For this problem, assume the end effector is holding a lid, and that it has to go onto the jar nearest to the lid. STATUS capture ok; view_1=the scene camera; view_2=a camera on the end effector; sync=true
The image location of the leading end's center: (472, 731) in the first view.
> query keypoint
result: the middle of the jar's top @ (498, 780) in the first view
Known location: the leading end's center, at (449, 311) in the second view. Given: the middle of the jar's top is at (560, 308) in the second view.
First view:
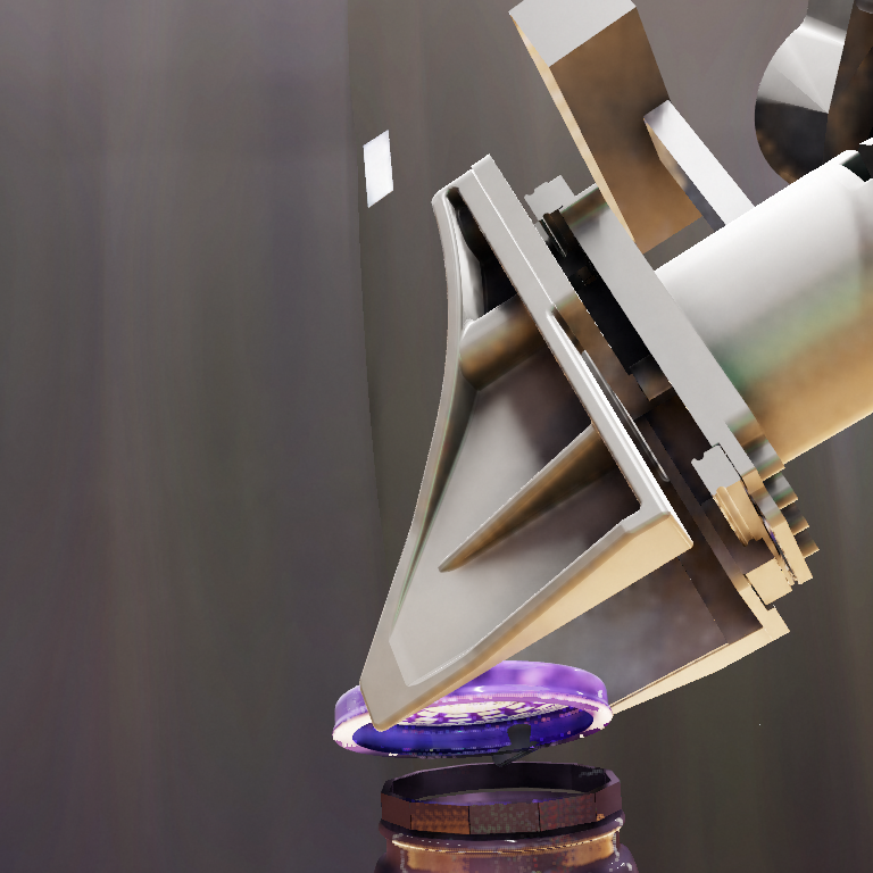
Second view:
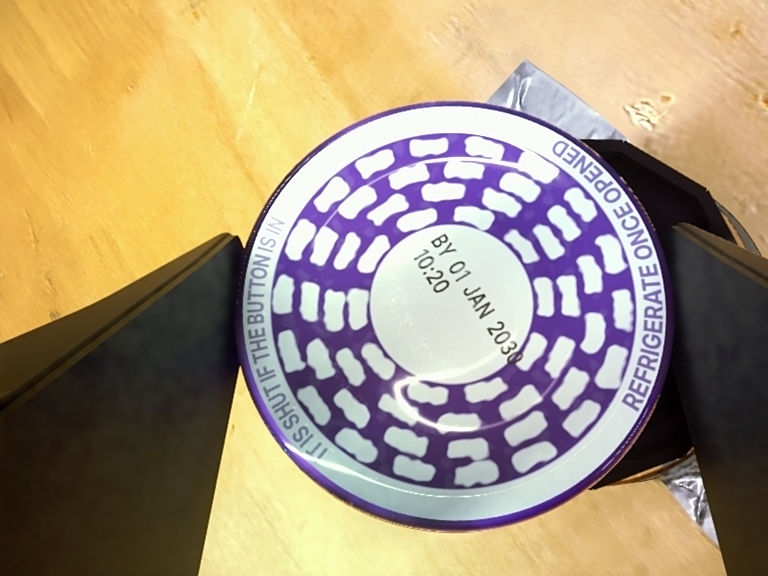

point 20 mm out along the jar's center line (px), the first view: (493, 699)
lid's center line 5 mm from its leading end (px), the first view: (471, 710)
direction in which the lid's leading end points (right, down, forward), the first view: [0.06, 0.88, -0.46]
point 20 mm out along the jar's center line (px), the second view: (544, 303)
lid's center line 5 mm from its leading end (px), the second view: (450, 305)
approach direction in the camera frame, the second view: [0.33, 0.06, 0.94]
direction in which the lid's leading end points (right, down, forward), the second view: [0.05, 0.22, 0.98]
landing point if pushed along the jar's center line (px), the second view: (469, 314)
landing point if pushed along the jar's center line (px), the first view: (476, 792)
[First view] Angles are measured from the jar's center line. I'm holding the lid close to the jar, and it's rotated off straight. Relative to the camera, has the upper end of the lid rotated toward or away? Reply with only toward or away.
away
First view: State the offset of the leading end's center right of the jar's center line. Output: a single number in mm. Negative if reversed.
-6
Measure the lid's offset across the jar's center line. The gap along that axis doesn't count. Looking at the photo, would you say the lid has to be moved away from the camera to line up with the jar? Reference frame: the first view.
Yes
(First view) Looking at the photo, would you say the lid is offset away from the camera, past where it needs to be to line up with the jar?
No
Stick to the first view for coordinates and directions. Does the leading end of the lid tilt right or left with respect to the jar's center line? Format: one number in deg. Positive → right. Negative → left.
+1.6
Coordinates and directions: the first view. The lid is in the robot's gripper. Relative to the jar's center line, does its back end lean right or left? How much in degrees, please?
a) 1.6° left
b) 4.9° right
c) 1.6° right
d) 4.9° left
a
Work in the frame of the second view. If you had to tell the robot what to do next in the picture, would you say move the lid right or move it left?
I'd say move it right.
